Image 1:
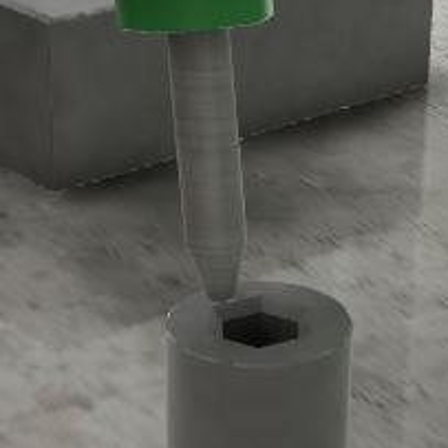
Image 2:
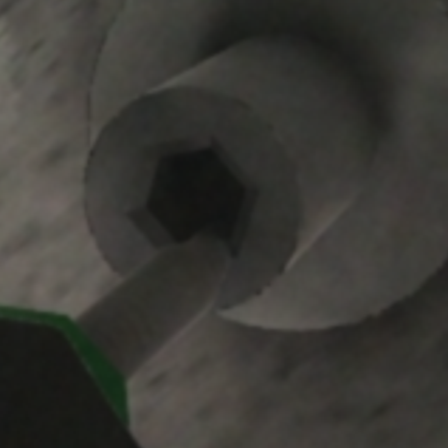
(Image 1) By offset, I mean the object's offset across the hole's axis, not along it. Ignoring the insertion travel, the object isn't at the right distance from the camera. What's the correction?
Move it farther from the camera.
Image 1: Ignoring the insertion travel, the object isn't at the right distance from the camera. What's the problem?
It's too close to the camera.
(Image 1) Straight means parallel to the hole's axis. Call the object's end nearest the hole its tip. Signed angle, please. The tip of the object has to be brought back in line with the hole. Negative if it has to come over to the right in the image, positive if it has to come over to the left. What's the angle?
6°
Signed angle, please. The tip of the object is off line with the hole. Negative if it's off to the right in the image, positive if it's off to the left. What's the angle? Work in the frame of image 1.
-6°
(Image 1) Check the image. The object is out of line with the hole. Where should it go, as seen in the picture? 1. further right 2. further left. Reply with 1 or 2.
1
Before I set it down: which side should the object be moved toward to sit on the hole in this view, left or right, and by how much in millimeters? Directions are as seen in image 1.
Right, 4.4 millimeters
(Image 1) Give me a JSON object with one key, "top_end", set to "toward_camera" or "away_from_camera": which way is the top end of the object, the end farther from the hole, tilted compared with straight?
{"top_end": "away_from_camera"}
